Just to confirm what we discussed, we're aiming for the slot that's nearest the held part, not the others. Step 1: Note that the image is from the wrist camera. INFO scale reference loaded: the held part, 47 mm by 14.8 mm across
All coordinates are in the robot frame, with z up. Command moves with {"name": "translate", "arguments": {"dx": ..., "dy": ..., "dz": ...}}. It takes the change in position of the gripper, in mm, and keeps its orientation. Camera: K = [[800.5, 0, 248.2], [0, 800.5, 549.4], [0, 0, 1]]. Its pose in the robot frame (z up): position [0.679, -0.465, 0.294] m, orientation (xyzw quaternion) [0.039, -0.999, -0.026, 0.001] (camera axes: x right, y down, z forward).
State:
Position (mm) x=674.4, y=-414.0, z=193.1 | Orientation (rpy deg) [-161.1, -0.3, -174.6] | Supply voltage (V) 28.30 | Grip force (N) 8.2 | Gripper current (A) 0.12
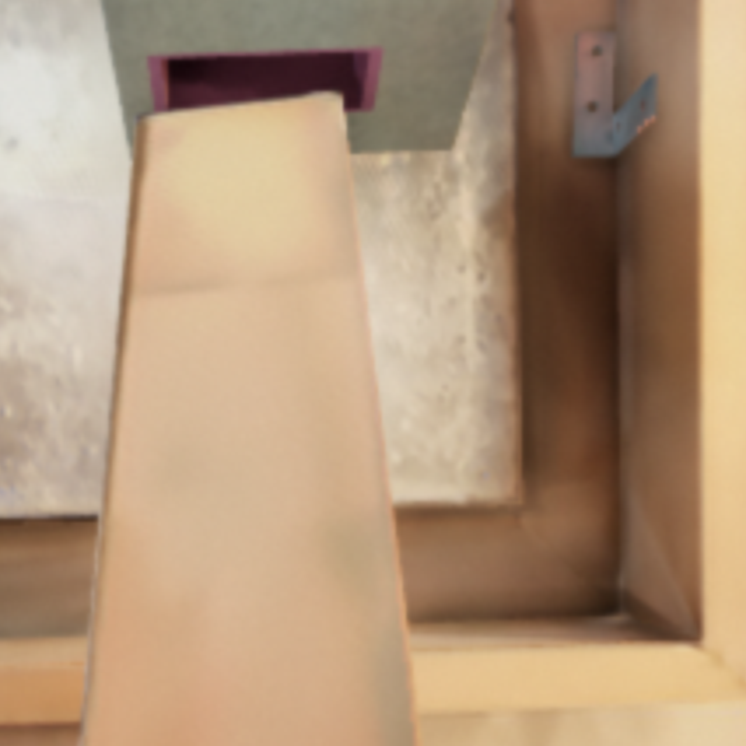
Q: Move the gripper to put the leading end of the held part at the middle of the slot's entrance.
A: {"name": "translate", "arguments": {"dx": -4.8, "dy": -12.6, "dz": -2.7}}

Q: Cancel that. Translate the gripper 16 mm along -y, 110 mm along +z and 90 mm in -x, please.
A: {"name": "translate", "arguments": {"dx": -90.0, "dy": -16.0, "dz": 110.0}}

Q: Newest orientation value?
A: [-161.1, -0.3, -174.6]
